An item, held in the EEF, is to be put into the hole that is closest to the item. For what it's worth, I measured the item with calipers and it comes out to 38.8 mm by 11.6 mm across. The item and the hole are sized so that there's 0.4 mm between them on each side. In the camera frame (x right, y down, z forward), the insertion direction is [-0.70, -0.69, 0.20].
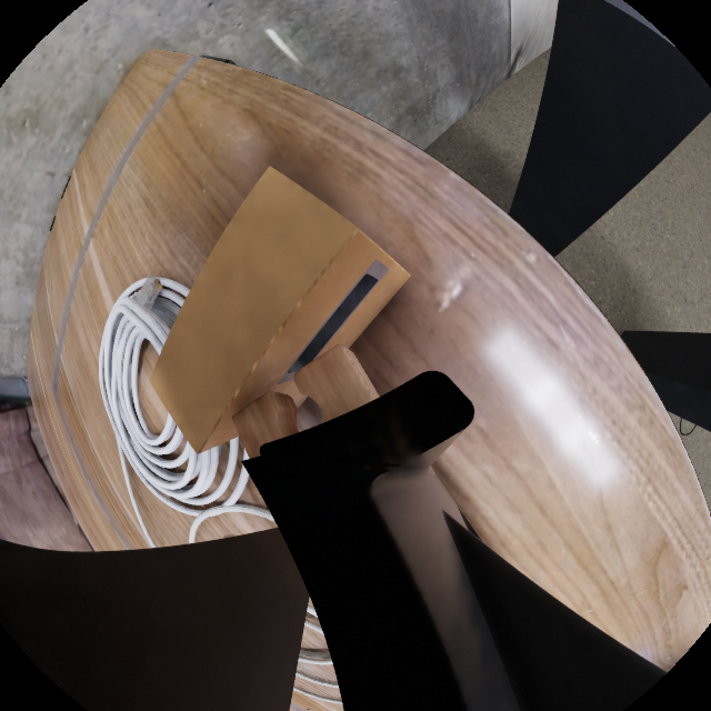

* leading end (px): [290, 383]
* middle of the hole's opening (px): [332, 326]
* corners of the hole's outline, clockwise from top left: [366, 273], [378, 279], [305, 369], [286, 374]
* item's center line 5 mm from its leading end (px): [297, 399]
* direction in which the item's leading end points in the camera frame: [-0.48, -0.81, 0.32]
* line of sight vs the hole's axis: 72°
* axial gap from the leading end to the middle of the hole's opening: 5.8 mm
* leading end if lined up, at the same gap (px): [345, 339]
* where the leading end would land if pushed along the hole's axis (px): [277, 369]
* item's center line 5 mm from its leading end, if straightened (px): [301, 396]
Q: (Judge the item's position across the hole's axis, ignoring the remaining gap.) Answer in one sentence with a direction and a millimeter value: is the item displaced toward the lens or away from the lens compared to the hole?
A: It is displaced 6.5 mm toward the lens.
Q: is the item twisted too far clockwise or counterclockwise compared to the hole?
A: clockwise
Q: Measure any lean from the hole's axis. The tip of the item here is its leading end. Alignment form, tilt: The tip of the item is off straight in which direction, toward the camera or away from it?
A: The tip is off straight by 6° away from the camera.
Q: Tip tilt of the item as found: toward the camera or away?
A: As found, the tip is tilted 6° away from the camera.
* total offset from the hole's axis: 21.7 mm
